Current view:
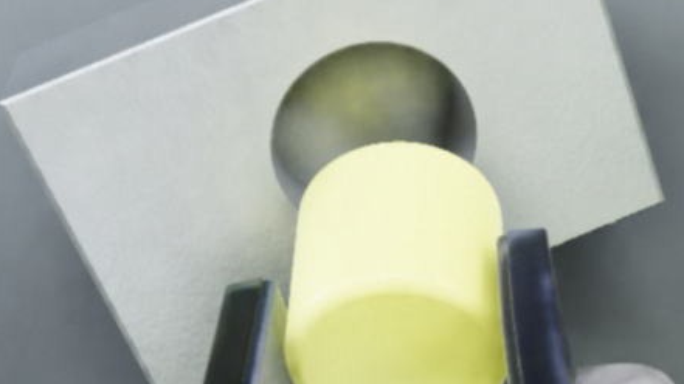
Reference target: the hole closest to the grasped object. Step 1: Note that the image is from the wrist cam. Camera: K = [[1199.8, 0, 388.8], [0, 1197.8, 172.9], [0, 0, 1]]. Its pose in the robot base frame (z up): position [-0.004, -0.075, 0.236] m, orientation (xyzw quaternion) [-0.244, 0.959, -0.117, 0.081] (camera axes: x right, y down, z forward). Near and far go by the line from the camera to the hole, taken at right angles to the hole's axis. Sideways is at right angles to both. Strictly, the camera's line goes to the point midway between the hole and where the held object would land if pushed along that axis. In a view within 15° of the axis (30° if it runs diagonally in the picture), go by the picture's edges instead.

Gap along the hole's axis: 8 mm
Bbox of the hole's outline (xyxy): [270, 41, 476, 237]
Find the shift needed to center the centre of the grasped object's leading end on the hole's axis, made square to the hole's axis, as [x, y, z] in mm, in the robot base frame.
[5.5, -6.1, 6.7]
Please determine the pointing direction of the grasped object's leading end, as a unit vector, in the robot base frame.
[0.43, -0.67, -0.61]
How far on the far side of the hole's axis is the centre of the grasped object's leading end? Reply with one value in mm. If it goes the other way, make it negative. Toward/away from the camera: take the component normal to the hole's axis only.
+11
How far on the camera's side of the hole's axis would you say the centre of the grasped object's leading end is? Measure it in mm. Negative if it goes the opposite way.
-11
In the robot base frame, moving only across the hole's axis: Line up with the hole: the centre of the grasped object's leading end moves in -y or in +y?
-y
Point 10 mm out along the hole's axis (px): (385, 165)
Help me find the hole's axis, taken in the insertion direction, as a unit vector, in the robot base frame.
[0.50, -0.40, -0.77]
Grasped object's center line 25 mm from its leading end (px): (398, 341)
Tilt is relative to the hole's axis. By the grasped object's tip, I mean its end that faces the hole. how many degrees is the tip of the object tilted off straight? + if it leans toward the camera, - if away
+11°
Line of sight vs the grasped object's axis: 40 degrees
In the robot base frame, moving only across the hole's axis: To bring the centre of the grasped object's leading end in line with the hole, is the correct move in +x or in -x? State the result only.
+x
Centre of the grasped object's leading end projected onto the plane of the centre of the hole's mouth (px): (391, 202)
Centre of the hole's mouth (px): (375, 142)
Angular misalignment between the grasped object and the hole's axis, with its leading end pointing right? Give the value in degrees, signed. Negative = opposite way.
+15
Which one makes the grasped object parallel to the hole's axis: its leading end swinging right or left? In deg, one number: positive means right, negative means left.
-15
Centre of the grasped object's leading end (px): (399, 223)
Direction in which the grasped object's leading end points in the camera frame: [0.02, -0.61, 0.80]
